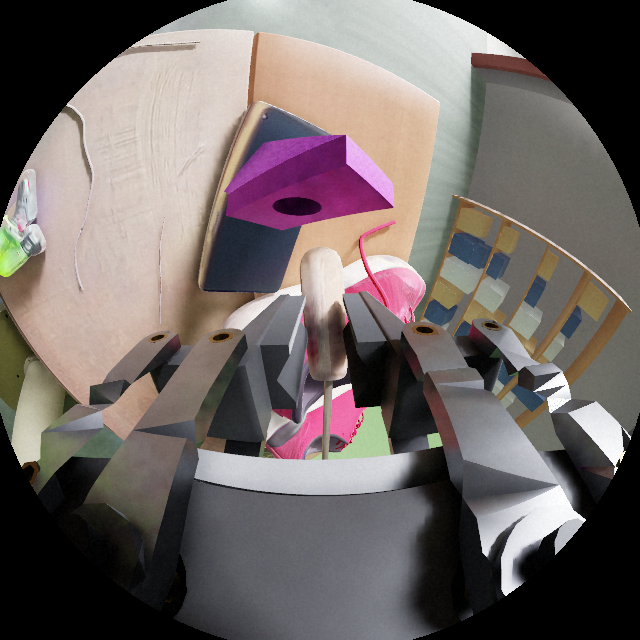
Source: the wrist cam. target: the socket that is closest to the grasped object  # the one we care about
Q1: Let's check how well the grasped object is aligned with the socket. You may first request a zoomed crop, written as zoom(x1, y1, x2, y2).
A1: zoom(180, 130, 480, 430)
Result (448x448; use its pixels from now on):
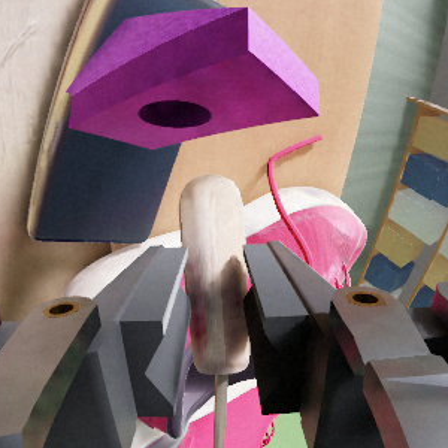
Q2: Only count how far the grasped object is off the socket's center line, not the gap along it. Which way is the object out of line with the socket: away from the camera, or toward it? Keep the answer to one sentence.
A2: It is out of line toward the camera.
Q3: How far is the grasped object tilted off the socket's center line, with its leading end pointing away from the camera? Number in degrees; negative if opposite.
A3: 5
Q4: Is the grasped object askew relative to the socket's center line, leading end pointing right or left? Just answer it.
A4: left
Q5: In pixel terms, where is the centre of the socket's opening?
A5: (174,115)
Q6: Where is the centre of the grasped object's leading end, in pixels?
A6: (208,177)
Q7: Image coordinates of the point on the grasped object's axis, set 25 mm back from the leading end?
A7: (213,247)
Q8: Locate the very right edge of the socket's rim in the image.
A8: (212,117)
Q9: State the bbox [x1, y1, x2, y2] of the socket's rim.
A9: [138, 100, 211, 127]
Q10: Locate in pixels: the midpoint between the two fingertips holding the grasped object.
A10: (216,279)
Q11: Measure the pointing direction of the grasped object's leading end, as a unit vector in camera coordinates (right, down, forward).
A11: [-0.07, -1.00, -0.02]
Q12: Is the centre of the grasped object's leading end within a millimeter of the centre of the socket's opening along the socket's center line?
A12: no
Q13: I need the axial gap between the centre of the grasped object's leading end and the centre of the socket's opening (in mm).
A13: 24.7
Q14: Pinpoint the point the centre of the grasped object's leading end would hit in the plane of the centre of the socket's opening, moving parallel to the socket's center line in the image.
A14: (210,113)
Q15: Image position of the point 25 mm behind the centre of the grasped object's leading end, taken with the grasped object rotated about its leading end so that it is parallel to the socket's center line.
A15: (206,247)
